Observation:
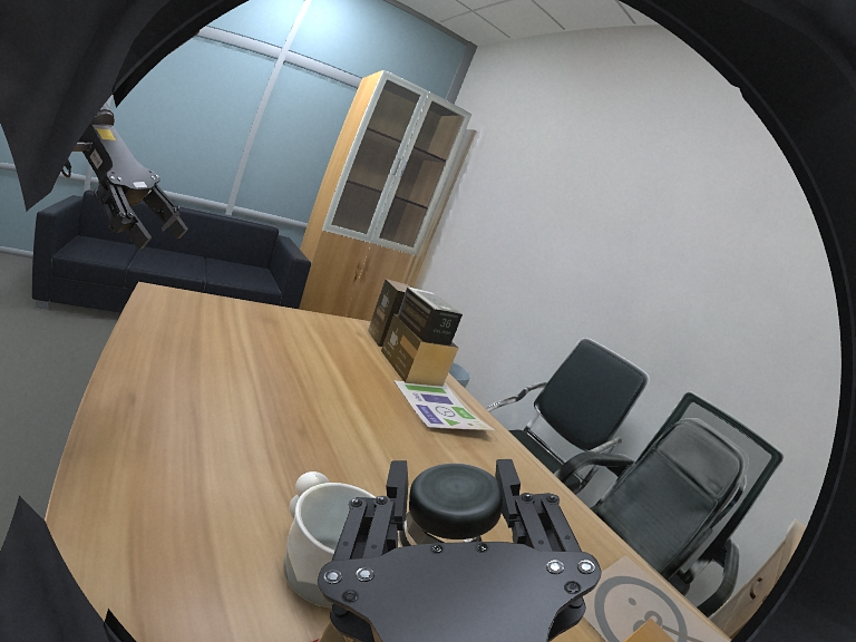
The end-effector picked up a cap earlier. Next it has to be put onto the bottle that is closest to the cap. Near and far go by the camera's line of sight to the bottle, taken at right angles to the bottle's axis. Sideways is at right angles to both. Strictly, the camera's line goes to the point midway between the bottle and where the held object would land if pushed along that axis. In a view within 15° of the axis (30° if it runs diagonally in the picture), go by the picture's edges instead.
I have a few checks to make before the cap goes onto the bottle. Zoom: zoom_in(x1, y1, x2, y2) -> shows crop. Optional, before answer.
zoom_in(370, 440, 530, 600)
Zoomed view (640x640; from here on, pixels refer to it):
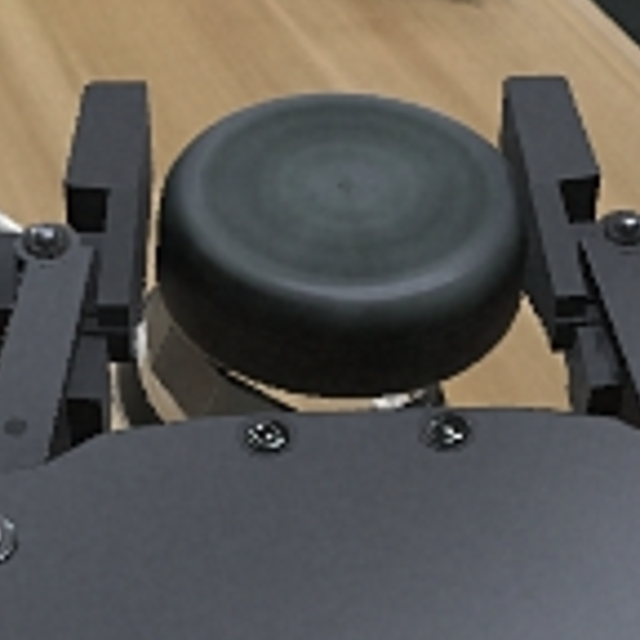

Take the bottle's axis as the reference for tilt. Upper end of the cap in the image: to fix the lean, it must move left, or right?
right

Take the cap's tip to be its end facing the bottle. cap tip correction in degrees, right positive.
-17.5

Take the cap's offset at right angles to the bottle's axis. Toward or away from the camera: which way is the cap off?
Toward the camera

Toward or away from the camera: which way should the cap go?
Away from the camera

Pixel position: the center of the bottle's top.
(312, 312)

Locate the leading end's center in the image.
(340, 272)

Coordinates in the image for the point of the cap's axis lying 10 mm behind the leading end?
(346, 205)

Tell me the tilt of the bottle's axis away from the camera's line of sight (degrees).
49.9°

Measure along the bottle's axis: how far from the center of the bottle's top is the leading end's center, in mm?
8.7 mm

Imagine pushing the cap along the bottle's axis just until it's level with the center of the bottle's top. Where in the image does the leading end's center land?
(311, 322)
